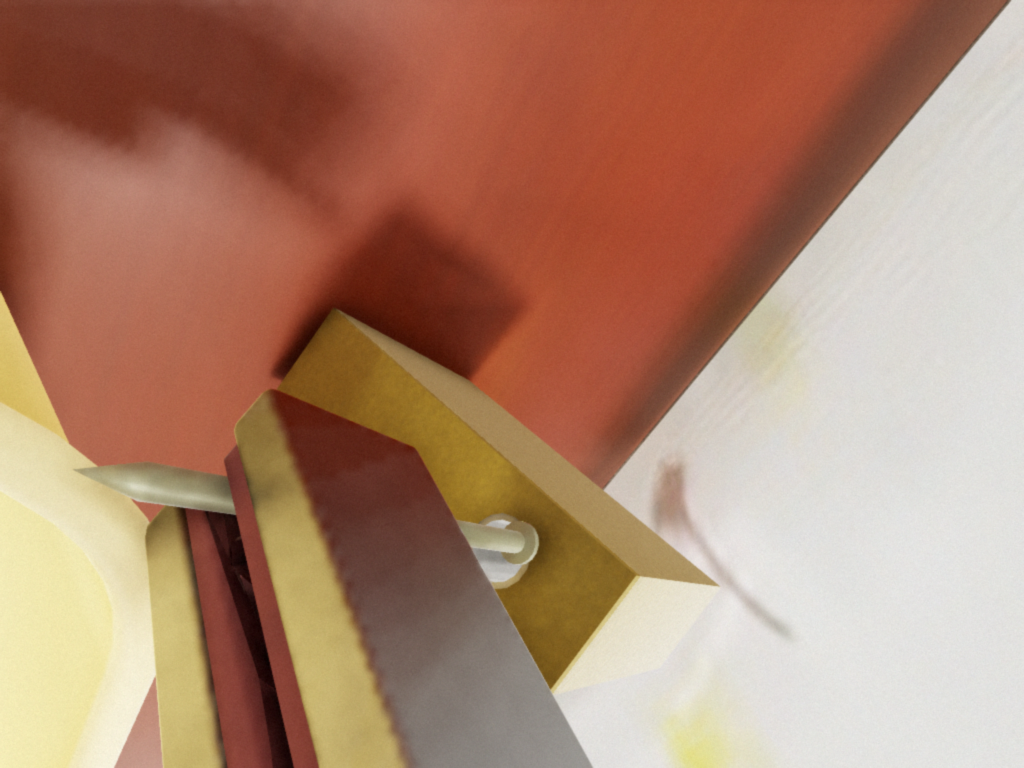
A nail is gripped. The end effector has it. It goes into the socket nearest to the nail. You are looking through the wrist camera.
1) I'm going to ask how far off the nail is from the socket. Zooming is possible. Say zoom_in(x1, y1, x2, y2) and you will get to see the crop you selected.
zoom_in(460, 440, 680, 660)
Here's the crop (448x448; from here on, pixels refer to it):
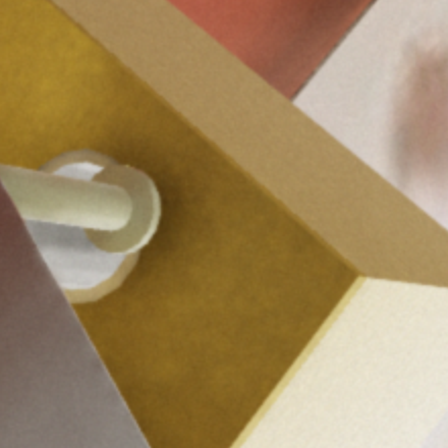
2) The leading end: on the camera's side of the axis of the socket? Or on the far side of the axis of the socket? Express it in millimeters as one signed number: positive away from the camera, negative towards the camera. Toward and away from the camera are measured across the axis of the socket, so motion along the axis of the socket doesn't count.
-7
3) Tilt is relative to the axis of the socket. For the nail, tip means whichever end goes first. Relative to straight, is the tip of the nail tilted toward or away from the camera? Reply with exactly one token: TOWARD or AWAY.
TOWARD
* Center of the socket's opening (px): (78, 225)
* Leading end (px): (123, 209)
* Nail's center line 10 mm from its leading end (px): (41, 196)
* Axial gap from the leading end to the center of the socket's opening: 6 mm
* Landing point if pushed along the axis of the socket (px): (162, 216)
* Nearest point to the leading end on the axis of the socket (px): (35, 218)
